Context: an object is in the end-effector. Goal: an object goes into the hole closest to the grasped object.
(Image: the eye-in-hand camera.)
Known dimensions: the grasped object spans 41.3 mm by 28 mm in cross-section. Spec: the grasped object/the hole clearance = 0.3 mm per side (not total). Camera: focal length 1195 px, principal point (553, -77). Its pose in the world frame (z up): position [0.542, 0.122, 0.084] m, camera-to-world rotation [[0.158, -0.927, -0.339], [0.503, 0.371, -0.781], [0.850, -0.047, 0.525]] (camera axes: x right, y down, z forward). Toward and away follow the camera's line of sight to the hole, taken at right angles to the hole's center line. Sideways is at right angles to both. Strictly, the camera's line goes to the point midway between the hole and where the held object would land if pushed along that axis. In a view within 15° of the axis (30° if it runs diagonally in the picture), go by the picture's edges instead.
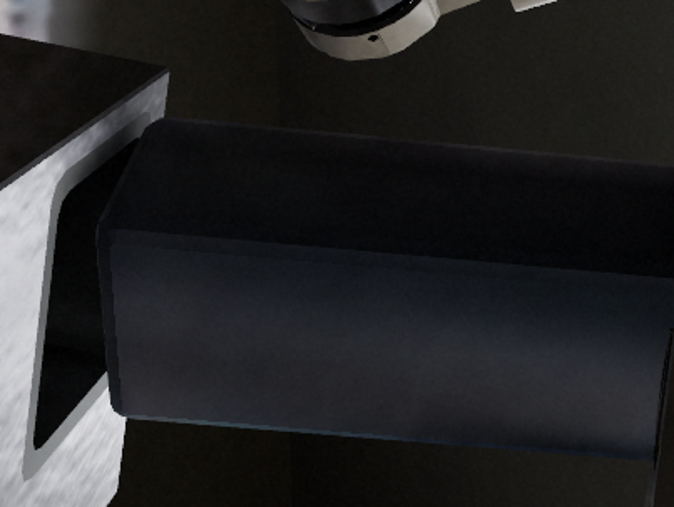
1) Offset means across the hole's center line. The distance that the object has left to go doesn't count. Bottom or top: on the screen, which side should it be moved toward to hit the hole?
bottom
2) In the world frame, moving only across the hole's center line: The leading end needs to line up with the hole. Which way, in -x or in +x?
-x
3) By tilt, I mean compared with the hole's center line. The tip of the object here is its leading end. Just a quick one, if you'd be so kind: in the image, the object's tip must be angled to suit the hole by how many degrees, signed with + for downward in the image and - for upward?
-6.6°
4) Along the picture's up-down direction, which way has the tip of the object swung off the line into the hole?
Downward
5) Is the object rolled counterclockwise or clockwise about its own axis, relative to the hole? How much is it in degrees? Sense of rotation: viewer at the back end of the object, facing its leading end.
counterclockwise, 17.7 degrees
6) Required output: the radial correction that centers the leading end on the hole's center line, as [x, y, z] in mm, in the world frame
[-2.5, 3.1, -2.3]
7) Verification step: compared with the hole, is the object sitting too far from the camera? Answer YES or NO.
YES
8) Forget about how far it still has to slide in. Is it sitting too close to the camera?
No
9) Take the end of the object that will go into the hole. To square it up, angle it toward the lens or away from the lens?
Away from the lens
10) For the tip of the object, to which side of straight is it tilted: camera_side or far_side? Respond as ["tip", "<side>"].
["tip", "camera_side"]
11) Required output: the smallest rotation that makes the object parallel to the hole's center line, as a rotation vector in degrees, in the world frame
[-7, -2, 2]
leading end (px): (125, 263)
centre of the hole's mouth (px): (90, 286)
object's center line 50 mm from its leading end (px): (437, 291)
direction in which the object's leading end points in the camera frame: [-0.99, -0.10, -0.05]
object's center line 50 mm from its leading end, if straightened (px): (430, 327)
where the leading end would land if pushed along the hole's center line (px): (102, 258)
